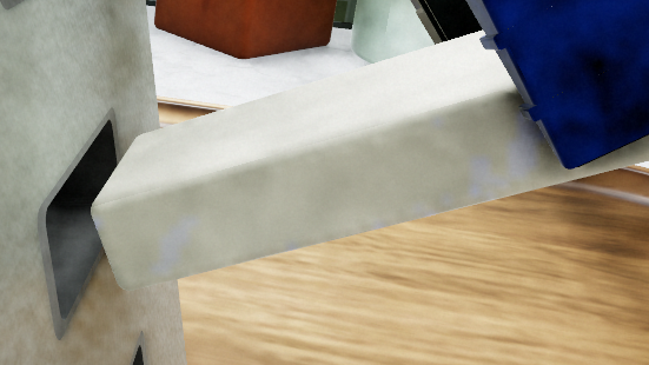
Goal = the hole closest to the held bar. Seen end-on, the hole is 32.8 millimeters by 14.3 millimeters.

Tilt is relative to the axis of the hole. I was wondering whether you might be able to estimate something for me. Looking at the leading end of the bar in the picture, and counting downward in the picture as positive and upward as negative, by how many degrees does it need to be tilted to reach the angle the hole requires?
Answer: -14°
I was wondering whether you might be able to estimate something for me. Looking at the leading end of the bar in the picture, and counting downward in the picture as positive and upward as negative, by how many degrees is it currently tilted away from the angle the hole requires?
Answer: +14°
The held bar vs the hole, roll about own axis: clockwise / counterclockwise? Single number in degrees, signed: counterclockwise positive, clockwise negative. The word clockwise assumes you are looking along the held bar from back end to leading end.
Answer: -5
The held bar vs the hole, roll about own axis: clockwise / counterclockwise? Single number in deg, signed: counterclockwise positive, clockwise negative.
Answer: -5
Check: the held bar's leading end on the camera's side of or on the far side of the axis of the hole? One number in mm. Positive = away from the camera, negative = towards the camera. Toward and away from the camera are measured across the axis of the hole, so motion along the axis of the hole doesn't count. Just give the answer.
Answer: 0
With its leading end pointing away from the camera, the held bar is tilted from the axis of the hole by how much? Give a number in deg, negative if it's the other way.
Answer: 3
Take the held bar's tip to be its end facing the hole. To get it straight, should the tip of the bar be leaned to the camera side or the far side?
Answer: Lean it 3° to the camera side.
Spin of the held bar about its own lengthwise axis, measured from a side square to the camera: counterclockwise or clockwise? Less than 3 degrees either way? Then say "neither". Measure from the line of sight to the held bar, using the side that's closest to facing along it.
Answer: counterclockwise
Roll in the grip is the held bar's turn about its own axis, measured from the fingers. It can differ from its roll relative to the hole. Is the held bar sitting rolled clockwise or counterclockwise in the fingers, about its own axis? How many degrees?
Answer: counterclockwise, 10 degrees
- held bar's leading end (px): [126, 206]
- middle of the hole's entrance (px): [89, 208]
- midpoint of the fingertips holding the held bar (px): [589, 120]
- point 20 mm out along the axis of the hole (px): [243, 205]
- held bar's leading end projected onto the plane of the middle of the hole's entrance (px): [90, 207]
